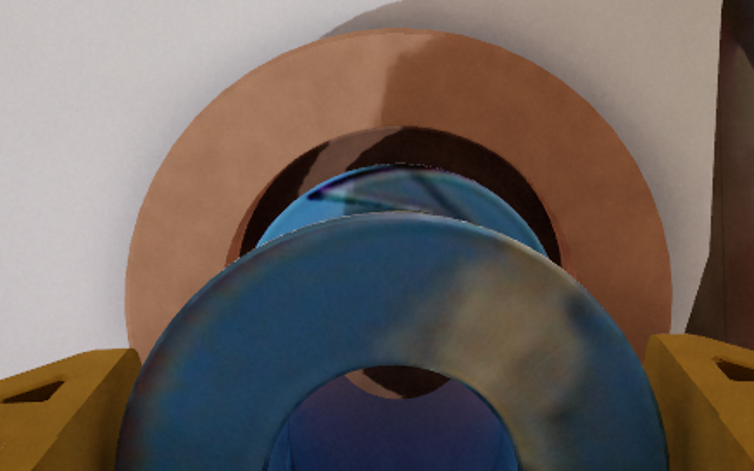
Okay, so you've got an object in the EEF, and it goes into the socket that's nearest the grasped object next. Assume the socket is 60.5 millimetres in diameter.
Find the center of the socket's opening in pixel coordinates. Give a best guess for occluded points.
(400, 304)
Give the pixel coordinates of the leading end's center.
(399, 326)
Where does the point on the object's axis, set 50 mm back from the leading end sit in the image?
(394, 457)
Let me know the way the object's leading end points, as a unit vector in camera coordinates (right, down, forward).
[-0.01, -0.03, 1.00]
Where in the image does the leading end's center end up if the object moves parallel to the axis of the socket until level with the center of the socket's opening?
(399, 323)
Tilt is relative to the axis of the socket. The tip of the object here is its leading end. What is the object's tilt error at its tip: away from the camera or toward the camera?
The tip is off by 2° away from the camera.
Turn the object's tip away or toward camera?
toward
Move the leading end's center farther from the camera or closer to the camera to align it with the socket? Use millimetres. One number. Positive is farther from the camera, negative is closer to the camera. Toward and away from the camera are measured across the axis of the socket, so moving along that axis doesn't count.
-3.3
